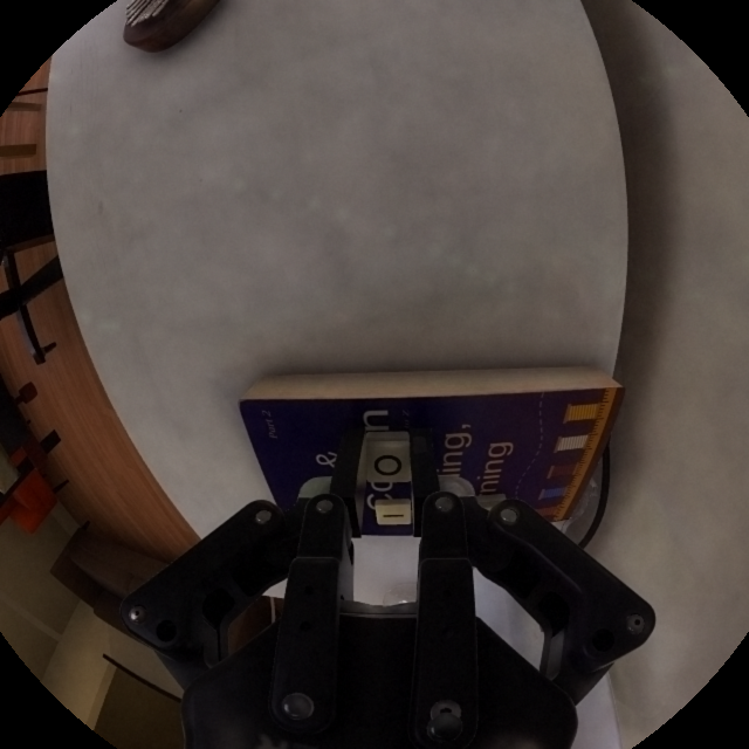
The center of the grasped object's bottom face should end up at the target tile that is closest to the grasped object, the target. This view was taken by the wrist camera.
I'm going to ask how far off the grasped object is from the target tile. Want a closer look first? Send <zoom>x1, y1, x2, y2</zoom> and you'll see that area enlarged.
<zoom>330, 380, 450, 500</zoom>
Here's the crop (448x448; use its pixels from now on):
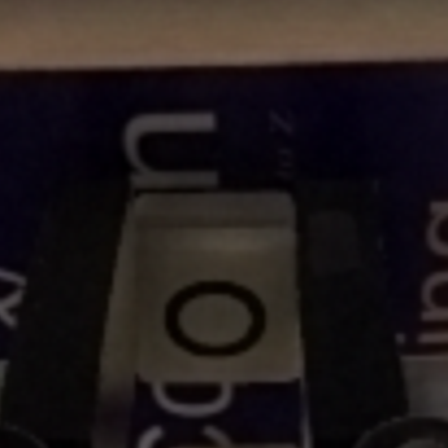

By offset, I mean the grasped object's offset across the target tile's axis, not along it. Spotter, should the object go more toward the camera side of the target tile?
No

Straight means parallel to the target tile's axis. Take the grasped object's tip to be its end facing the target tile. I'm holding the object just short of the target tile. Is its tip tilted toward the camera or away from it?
Away from the camera.

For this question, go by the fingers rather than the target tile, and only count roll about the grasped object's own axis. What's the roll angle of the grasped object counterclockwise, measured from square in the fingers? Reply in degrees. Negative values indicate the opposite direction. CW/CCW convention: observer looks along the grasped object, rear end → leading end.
1

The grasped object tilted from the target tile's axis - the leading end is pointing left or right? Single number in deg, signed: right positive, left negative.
0

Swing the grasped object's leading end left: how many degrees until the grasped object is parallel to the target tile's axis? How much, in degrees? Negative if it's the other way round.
0

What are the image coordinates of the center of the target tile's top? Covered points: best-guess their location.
[215, 275]

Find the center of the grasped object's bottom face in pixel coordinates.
[216, 298]

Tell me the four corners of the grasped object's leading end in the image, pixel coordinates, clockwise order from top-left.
[128, 229], [299, 225], [299, 362], [140, 365]

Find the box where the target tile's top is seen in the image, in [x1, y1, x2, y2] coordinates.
[129, 212, 295, 332]

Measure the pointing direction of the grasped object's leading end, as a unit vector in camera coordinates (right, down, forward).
[0.07, -0.31, 0.95]

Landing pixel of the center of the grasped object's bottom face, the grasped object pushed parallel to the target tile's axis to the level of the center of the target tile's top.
[218, 263]
